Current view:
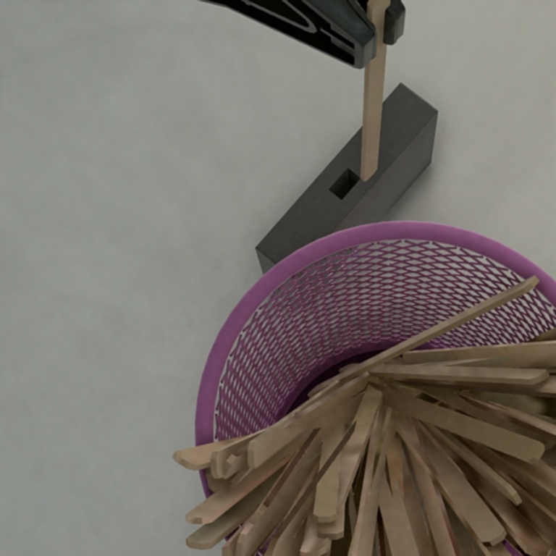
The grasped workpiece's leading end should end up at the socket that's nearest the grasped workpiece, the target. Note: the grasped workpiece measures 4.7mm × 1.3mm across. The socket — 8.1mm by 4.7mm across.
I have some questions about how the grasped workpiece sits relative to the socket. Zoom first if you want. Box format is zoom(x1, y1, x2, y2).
zoom(280, 90, 450, 260)
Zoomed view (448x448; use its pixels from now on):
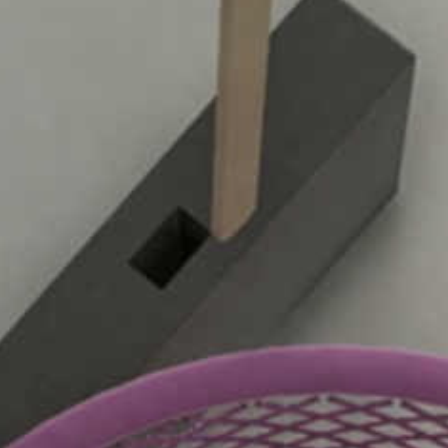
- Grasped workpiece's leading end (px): (233, 224)
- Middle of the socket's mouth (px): (170, 247)
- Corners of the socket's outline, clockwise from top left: (177, 204), (213, 232), (162, 290), (127, 263)
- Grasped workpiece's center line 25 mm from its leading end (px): (238, 143)
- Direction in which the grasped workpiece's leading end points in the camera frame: [0.05, 0.21, 0.98]
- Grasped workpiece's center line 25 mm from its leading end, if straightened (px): (233, 134)
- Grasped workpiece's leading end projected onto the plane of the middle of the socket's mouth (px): (233, 301)
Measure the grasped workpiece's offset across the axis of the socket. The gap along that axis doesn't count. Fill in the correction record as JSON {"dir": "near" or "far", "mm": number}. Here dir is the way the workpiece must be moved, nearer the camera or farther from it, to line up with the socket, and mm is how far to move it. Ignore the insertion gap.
{"dir": "far", "mm": 5.9}
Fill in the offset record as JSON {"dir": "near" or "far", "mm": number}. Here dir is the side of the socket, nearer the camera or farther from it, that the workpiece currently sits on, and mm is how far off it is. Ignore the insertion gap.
{"dir": "near", "mm": 5.9}
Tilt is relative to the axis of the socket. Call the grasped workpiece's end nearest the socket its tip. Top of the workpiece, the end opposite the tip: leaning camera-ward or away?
Camera-ward
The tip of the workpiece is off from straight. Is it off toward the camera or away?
away
